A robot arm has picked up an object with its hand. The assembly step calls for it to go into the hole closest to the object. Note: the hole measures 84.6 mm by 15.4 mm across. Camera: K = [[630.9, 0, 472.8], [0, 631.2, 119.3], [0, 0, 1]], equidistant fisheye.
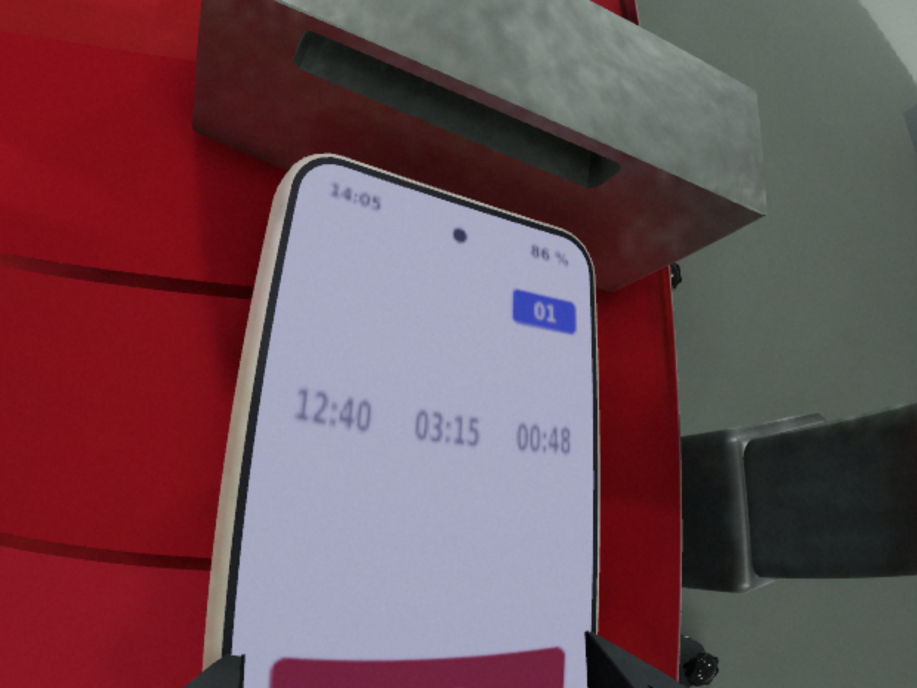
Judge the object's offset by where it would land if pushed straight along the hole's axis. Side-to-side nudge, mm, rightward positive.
-2.3 mm
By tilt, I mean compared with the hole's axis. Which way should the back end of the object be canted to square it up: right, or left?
It should be canted left.
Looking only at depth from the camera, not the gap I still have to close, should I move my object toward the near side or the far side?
Toward the near side.
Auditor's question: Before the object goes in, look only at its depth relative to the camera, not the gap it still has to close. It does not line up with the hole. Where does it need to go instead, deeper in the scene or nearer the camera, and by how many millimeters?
Nearer the camera, 7.0 mm
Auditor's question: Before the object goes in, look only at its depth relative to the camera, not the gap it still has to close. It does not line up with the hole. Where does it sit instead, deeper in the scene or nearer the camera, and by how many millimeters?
Deeper in the scene, 7.0 mm
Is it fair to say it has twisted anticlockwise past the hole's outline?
No
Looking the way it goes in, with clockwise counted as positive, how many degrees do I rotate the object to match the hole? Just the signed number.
-7.1
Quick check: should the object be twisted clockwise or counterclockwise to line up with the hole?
counterclockwise
